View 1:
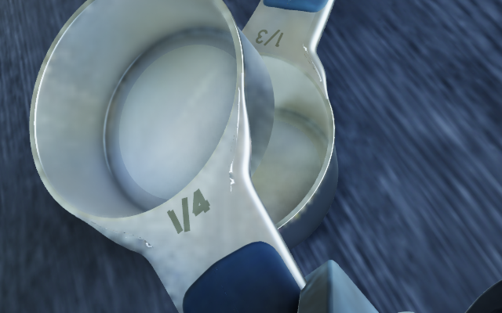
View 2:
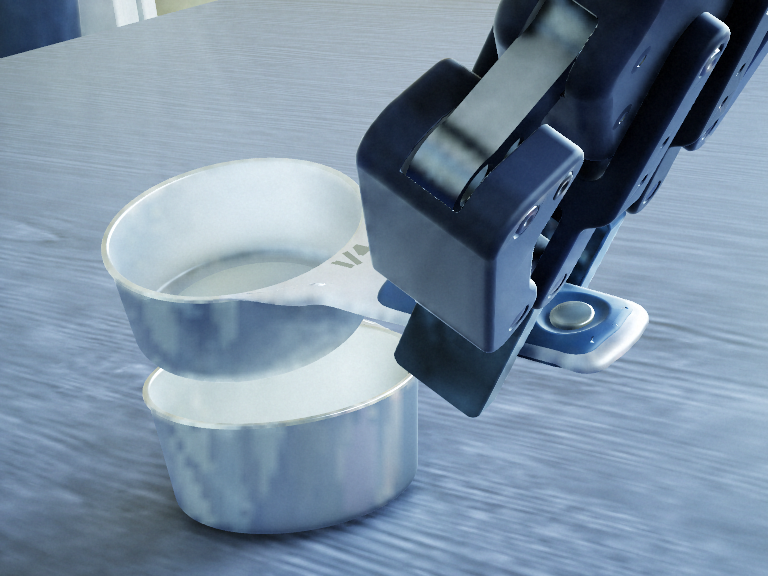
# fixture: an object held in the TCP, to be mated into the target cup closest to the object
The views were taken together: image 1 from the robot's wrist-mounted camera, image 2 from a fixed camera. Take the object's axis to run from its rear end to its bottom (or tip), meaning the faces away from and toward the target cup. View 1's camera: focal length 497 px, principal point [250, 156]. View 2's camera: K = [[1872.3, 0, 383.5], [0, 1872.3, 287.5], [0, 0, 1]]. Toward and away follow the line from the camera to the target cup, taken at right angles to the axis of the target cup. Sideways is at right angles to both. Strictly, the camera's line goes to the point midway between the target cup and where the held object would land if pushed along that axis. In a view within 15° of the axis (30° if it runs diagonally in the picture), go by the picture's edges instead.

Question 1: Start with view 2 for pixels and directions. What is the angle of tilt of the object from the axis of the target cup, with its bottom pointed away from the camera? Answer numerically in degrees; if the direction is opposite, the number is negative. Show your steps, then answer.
If it were straight, the object would be seen about 72° from end-on
It's seen about 57° from end-on
Its rear end leans 72 - 57 = 15° toward the camera, so its bottom points away from the camera
Final answer: +15

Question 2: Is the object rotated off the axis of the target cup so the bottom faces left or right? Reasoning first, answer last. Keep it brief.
Bottom at [252, 316]
20 mm back along its center line: [238, 242]
If it were straight, that would be at [241, 233]
The difference has a component of 4.2 px left
At about 4.43 px/mm, that's 4.2 / 4.43 = 0.9 mm
Its rear end leans asin(0.9 / 20) = 3° that way, so its bottom points right
Final answer: right

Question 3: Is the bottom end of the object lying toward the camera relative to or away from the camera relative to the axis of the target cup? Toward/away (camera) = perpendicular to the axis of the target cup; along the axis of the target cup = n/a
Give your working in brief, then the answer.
View 2: bottom at [252, 316], target cup at [282, 370]
View 1: bottom at [184, 121], target cup at [223, 141]
Let g be the gap along the axis, d the offset away from view 2's camera, and s the offset to the right in view 2
s ≈ -5.0 mm
In view 2 it looks 13.3 mm out along the axis: 0.94 g + 0.34 d = 13.3
In view 1 it looks -4.7 mm across the axis (right is positive): 0.8 d + 0.59 s = -4.7
Solving: g = 14.9 mm, d = -2.2 mm
Final answer: toward
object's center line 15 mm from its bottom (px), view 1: [150, 104]
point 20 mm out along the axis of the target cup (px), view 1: [194, 106]
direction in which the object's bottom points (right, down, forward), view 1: [0.43, 0.20, 0.88]
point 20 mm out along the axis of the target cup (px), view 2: [271, 289]
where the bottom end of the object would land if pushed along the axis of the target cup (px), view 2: [261, 376]
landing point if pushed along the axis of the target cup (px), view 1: [206, 145]
